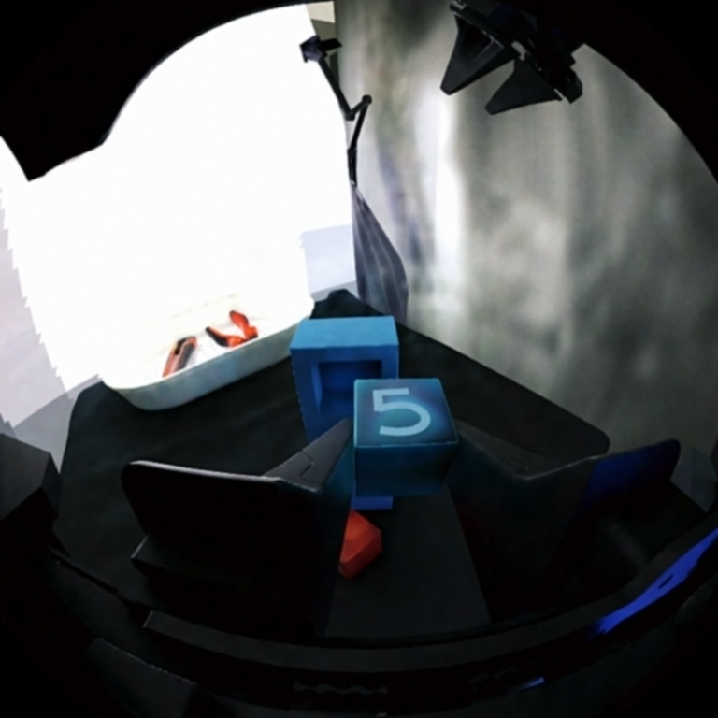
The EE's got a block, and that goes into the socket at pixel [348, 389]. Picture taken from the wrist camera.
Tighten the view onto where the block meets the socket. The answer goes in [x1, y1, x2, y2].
[240, 240, 550, 550]
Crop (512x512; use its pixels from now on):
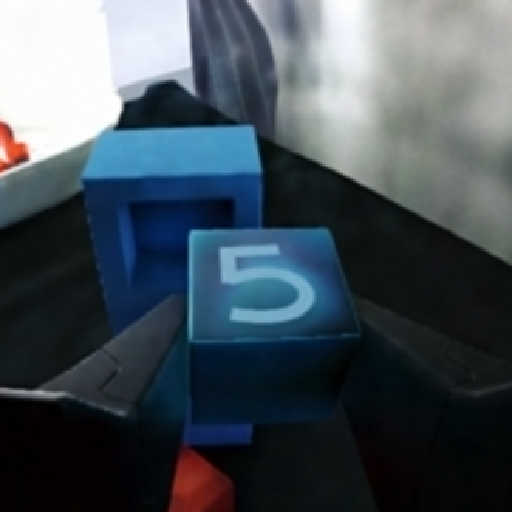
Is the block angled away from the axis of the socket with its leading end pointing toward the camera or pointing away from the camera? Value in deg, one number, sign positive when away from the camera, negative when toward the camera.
-4
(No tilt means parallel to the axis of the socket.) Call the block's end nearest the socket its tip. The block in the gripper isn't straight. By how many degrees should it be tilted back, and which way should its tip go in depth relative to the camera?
4°, tip away from the camera
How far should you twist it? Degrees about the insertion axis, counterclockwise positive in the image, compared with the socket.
+2
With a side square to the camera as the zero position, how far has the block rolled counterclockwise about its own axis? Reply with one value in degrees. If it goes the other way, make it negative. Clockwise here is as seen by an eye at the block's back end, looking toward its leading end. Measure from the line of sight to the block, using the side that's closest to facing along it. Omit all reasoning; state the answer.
-10
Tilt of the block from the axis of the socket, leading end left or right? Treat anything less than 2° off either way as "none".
none
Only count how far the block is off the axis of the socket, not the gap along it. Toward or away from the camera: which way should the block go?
Away from the camera
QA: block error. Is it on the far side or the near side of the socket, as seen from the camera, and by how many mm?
Near side, 11.0 mm
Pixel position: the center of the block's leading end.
(255, 278)
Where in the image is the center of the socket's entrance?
(178, 247)
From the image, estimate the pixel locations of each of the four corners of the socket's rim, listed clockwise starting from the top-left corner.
(115, 201), (234, 197), (235, 288), (129, 290)
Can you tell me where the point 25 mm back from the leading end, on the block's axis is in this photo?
(267, 367)
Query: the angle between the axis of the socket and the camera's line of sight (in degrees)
37°
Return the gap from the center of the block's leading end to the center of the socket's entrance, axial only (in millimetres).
26.7 mm
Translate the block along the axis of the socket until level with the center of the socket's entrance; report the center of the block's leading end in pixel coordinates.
(248, 214)
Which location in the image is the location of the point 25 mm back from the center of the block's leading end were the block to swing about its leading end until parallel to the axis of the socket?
(264, 362)
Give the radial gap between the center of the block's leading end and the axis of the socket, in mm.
22.4 mm
